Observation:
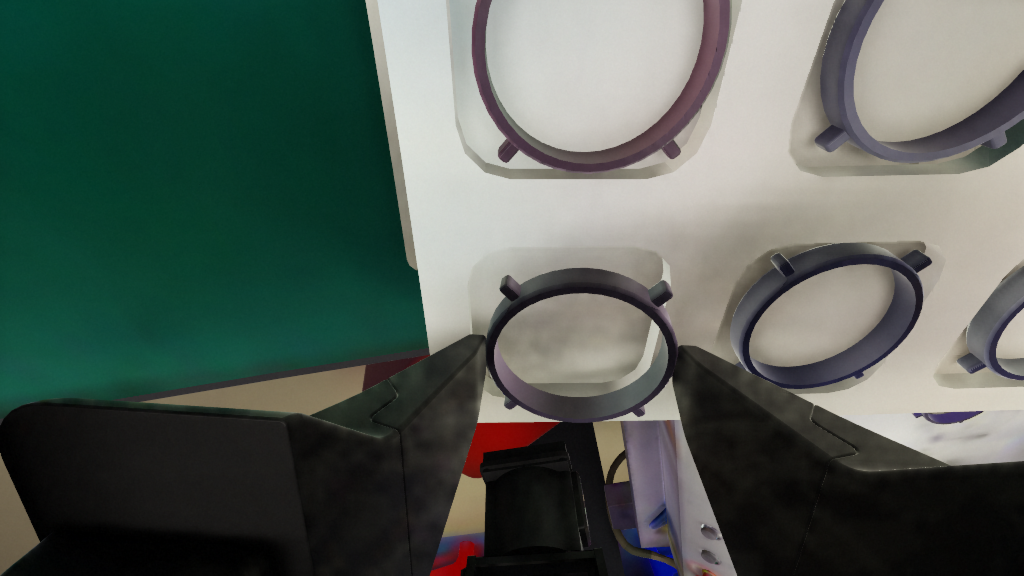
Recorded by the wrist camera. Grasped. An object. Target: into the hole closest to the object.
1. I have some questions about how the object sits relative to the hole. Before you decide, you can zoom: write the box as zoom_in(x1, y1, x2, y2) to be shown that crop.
zoom_in(300, 110, 730, 540)
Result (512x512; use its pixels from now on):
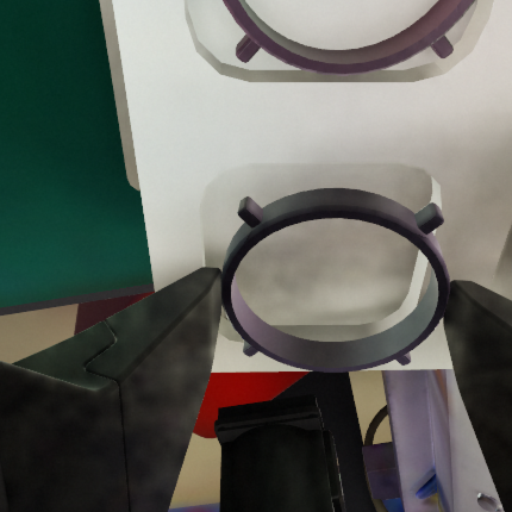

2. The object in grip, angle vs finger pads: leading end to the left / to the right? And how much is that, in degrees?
0°

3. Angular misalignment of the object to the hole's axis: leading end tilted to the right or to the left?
right

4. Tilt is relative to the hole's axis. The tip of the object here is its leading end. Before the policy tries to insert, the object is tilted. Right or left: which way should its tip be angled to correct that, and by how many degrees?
Left, 6 degrees
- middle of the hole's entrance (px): [315, 262]
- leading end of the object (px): [331, 276]
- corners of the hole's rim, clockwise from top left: [195, 161], [454, 160], [407, 343], [206, 345]
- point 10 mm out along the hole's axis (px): [321, 293]
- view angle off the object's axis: 42°
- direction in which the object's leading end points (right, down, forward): [0.08, -0.58, 0.81]
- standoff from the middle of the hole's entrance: 5.4 mm
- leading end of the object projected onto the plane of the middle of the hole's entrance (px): [327, 260]
